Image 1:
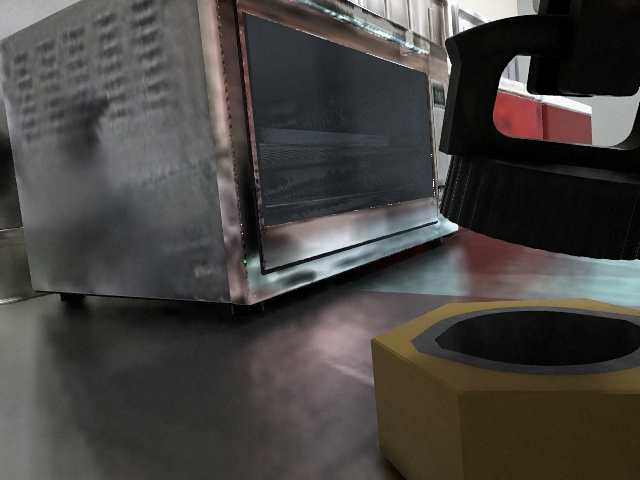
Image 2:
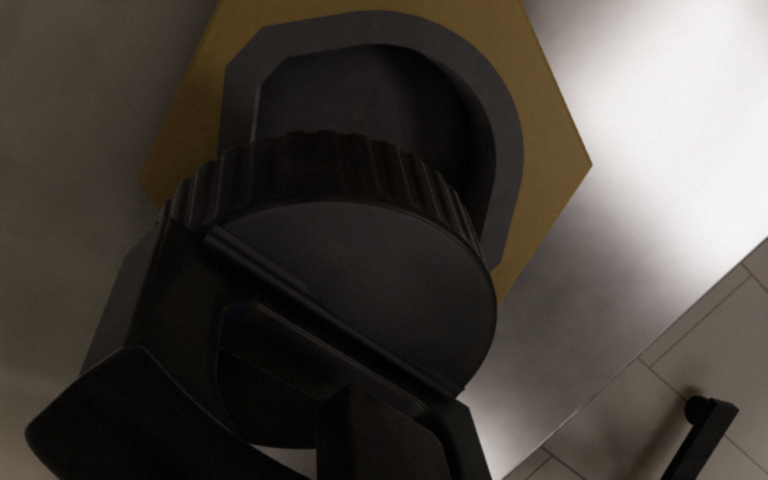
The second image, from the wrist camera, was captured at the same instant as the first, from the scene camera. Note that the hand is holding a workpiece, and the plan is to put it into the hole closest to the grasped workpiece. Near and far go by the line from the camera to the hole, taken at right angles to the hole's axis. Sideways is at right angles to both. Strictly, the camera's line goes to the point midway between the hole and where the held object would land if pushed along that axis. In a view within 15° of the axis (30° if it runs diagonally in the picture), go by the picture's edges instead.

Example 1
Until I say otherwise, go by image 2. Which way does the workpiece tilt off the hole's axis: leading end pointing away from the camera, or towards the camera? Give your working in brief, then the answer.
Leading end at [317, 270]
30 mm back along its center line: [324, 378]
If it were straight, that would be at [322, 342]
The difference has a component of 39.1 px away from the camera
At about 4.92 px/mm, that's 39.1 / 4.92 = 7.9 mm
Its rear end leans asin(7.9 / 30) = 15° that way, so its leading end points towards the camera
Answer: Towards
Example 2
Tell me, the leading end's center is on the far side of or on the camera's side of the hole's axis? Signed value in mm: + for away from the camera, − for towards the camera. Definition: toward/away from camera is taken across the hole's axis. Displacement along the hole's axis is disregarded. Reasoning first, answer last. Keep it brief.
Image 2: leading end at [317, 270], hole at [375, 173]
Image 1: leading end at [539, 227], hole at [536, 333]
Let g be the gap along the axis, d the offset away from image 2's camera, and s the offset to the right in image 2
s ≈ -19.7 mm
In image 2 it looks 13.7 mm out along the axis: 0.28 g + 0.94 d + 0.2 s = 13.7
In image 1 it looks 35.9 mm out along the axis: 0.96 g - 0.04 d + 0.29 s = 35.9
Solving: g = 43.6 mm, d = 5.8 mm
Answer: 5.8
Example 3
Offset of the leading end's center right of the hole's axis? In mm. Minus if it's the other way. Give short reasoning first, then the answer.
Leading end at [317, 270], hole at [375, 173]
Gap along the axis ≈ 43.7 mm
Pushed straight in, it lands at [313, 208]
Its miss has a component of 69.4 px left
Scale that way ≈ 3.52 px/mm
Offset = 69.4 / 3.52 = 19.7 mm
Answer: -19.7
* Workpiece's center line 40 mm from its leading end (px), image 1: [568, 108]
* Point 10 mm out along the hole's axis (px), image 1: [535, 308]
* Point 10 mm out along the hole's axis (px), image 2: [380, 183]
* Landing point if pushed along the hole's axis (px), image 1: [545, 350]
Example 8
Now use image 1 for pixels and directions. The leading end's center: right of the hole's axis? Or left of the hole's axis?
Right
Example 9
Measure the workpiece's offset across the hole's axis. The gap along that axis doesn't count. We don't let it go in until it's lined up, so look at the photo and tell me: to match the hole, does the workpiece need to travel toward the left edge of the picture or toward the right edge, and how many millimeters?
Toward the left edge, 2.8 mm
